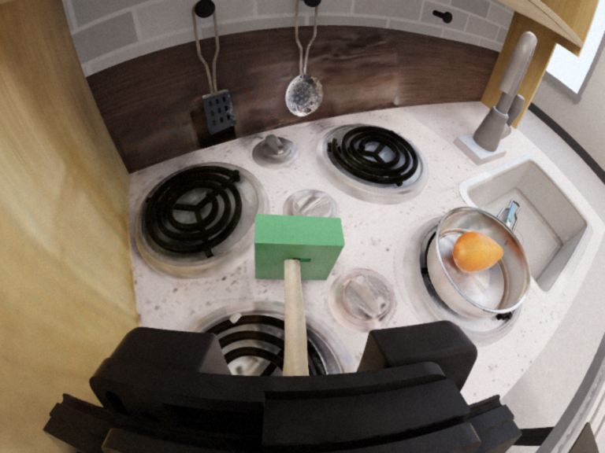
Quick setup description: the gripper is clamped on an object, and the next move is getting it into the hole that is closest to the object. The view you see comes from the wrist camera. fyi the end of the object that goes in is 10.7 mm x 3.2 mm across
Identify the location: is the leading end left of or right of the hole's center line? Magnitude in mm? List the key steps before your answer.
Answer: Leading end at (291, 260), hole at (301, 260)
Gap along the axis ≈ 0.5 mm
Pushed straight in, it lands at (291, 260)
Its miss has a component of 9.7 px left
Scale that way ≈ 1.47 px/mm
Offset = 9.7 / 1.47 = 6.6 mm
=> Left, 6.6 mm

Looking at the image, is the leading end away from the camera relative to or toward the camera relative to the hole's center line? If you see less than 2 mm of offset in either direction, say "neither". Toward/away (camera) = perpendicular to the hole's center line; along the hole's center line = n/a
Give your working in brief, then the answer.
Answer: Leading end at (291, 260), hole at (301, 260)
Gap along the axis ≈ 0.5 mm
Pushed straight in, it lands at (291, 260)
Its miss has a component of 0.6 px toward the camera
Scale that way ≈ 0.7 px/mm
Offset = 0.6 / 0.7 = 0.9 mm
=> neither

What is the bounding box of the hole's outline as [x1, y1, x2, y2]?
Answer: [291, 258, 311, 262]

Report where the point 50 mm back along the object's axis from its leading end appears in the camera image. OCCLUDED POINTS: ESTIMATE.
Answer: (293, 332)

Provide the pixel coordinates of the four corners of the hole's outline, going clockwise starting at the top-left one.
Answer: (292, 258), (311, 258), (310, 262), (291, 261)

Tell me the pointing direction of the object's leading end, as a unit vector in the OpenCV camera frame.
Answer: [-0.04, -0.80, 0.60]

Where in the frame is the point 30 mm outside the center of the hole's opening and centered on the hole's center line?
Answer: (303, 301)

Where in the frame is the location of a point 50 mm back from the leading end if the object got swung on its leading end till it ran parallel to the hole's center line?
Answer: (294, 332)
